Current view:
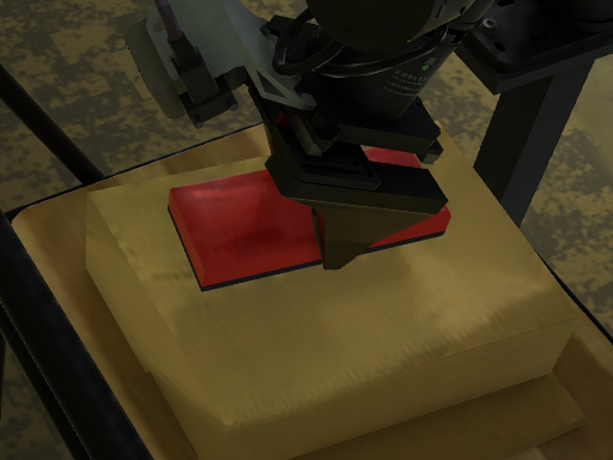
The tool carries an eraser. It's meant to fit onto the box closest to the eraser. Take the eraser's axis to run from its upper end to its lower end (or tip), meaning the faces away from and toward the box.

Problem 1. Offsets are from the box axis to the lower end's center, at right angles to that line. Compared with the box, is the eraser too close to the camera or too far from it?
Too close

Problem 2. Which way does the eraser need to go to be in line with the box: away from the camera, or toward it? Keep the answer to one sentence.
It needs to go away from the camera.

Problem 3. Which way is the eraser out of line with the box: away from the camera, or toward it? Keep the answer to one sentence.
It is out of line toward the camera.

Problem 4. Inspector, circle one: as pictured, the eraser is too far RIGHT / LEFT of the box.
Left
